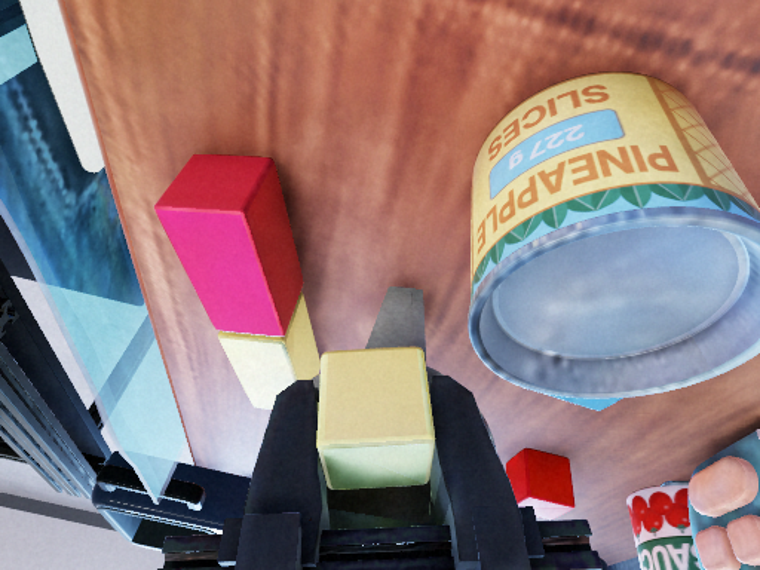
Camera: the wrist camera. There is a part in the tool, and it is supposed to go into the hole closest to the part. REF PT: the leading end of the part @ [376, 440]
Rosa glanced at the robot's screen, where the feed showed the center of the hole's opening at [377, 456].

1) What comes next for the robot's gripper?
Twist the part 12° clockwise, as seen from its tail end. Shift the part 4.6 mm nearer to the camera. Then guide it straight in.

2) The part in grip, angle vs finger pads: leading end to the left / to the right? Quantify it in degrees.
1° right
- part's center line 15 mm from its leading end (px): [375, 417]
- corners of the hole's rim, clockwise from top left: [335, 400], [438, 413], [428, 524], [309, 505]
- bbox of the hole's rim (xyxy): [309, 400, 438, 524]
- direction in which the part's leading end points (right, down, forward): [0.02, 0.69, 0.72]
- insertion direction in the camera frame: [0.04, 0.68, 0.74]
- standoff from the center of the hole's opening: 0.8 mm
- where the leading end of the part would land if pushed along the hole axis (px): [376, 442]
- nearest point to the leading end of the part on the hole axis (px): [377, 455]
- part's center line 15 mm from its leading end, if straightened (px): [374, 418]
